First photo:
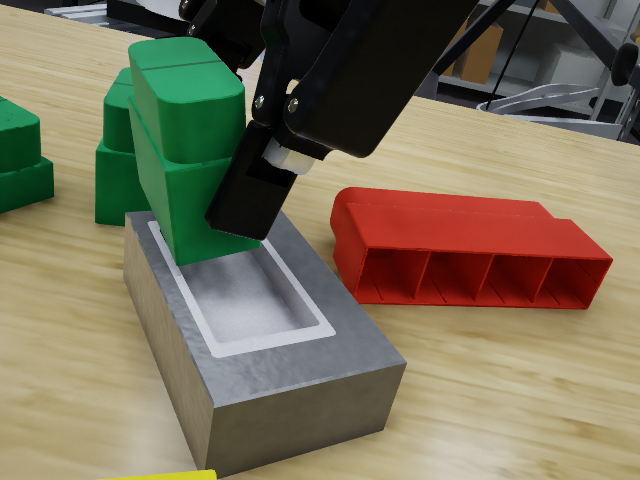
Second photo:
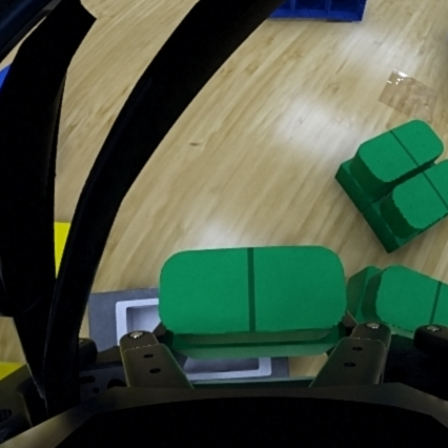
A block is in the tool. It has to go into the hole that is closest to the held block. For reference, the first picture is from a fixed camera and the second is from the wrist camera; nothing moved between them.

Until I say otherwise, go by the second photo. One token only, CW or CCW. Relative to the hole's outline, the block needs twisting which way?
CCW

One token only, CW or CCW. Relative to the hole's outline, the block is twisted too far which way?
CW

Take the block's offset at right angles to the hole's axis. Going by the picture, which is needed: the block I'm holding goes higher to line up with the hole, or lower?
lower

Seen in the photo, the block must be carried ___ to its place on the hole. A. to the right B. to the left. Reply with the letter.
B

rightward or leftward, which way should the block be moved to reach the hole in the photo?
leftward

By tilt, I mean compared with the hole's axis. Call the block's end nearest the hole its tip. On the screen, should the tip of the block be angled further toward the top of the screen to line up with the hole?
Yes

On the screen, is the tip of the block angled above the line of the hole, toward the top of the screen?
No
